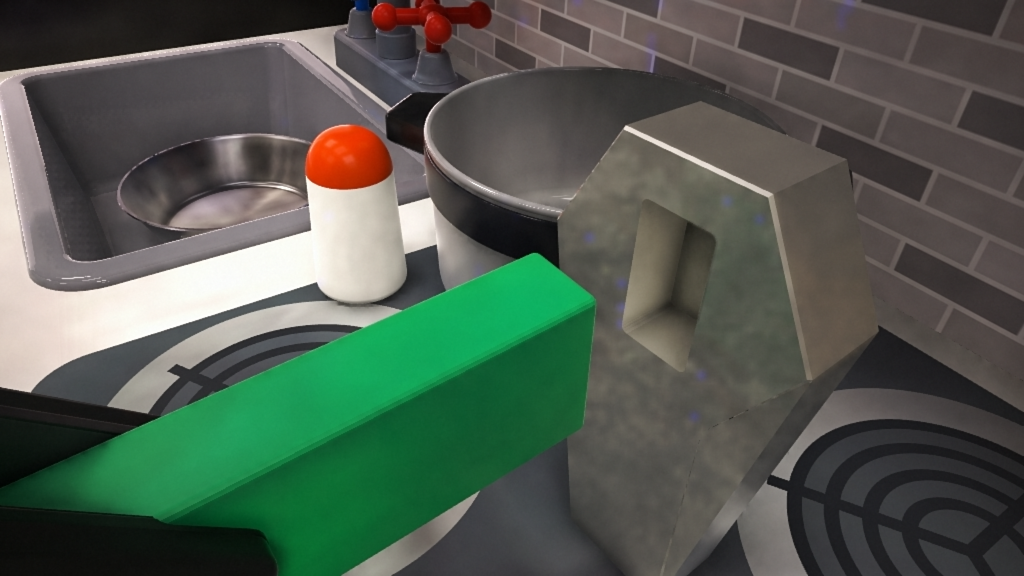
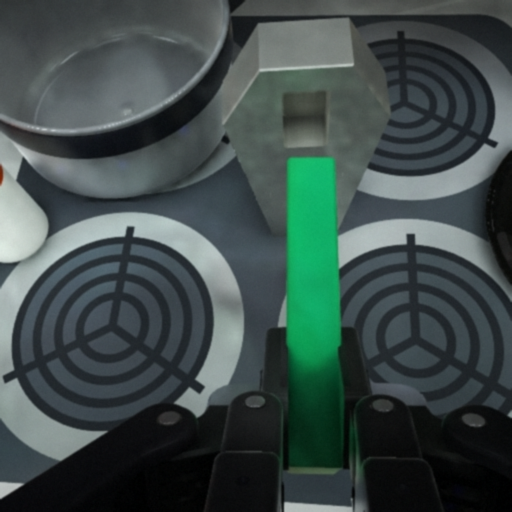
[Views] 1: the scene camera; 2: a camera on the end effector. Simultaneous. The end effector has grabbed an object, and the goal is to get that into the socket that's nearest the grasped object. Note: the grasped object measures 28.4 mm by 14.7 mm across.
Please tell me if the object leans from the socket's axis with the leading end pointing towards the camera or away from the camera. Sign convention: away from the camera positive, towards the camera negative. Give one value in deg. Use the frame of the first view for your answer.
-4
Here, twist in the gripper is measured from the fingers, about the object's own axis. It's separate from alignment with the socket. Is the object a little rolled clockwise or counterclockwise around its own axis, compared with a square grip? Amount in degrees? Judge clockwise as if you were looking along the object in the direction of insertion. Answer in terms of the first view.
clockwise, 2 degrees
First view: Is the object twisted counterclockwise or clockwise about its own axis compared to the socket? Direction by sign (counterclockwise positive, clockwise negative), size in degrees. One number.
-1
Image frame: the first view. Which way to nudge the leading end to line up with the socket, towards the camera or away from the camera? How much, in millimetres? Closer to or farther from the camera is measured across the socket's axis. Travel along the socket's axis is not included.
0 mm
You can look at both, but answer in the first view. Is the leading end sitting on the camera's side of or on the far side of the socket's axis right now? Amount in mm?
0 mm
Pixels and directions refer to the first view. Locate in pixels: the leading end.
(562, 341)
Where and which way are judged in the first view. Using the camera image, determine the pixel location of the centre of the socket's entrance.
(664, 288)
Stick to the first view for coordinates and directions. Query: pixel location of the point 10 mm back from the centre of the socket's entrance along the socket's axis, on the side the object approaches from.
(624, 309)
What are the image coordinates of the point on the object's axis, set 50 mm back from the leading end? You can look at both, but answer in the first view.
(254, 504)
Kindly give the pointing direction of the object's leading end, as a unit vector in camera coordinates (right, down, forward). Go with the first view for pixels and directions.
[0.81, -0.37, 0.46]
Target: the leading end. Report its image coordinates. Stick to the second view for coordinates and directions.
(309, 179)
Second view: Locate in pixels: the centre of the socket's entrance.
(306, 120)
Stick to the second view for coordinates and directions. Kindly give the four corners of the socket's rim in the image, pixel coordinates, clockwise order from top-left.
(281, 92), (331, 89), (327, 145), (284, 148)
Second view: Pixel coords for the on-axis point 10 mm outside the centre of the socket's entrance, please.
(307, 144)
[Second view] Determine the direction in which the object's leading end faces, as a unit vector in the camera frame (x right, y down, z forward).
[0.02, -0.92, 0.39]
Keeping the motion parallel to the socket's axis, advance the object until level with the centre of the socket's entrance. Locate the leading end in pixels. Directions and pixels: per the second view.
(305, 121)
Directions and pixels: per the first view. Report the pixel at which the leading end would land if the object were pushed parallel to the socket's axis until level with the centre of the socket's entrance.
(663, 289)
